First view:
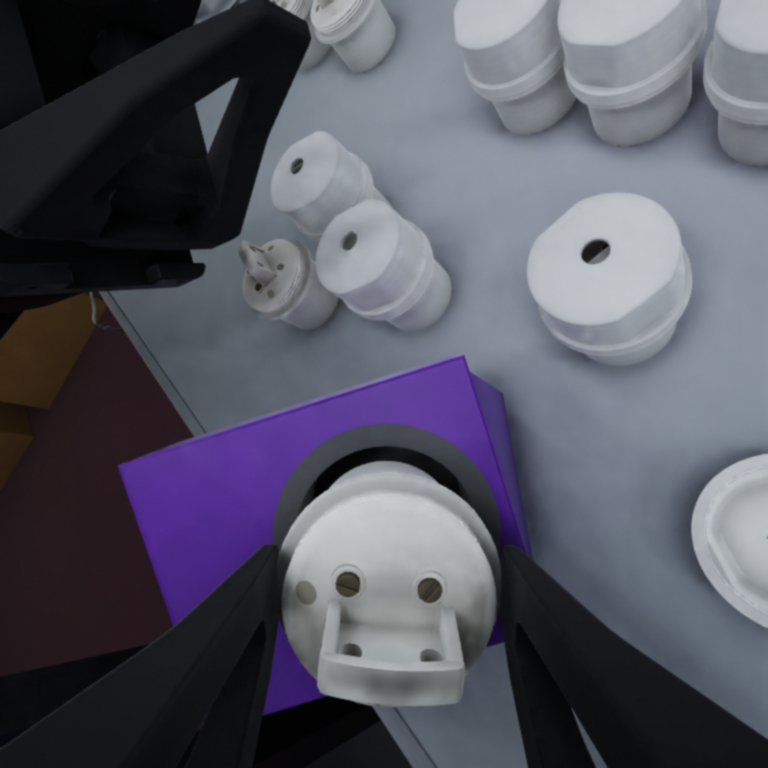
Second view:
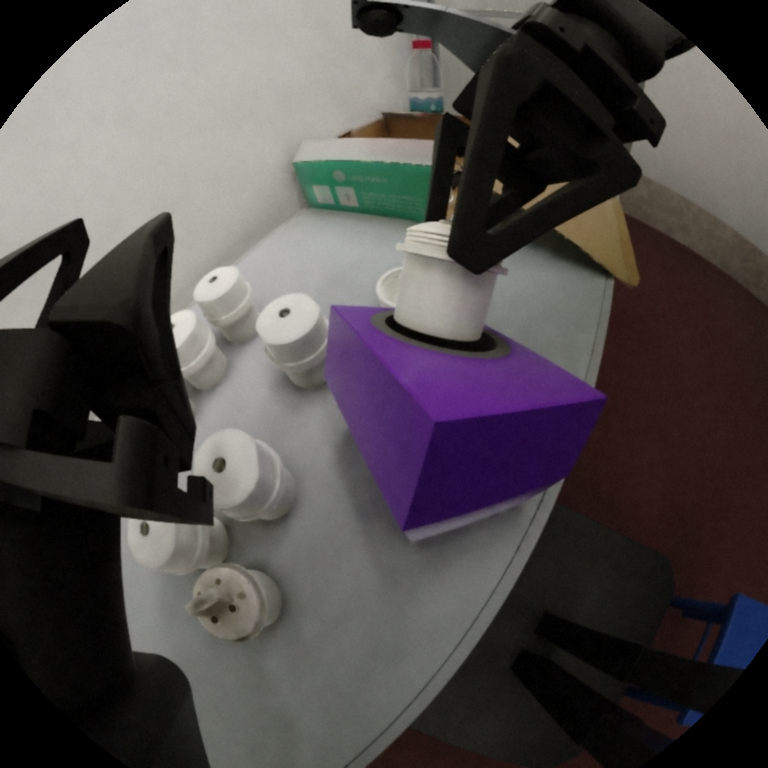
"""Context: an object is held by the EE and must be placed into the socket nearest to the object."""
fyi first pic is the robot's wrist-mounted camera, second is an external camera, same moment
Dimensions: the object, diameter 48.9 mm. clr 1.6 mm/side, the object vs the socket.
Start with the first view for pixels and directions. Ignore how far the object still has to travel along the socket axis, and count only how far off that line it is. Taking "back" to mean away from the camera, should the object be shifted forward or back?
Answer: back

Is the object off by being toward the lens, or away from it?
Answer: Toward the lens, 2.6 mm.

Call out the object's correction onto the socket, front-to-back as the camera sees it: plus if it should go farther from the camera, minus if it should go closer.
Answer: +2.6 mm
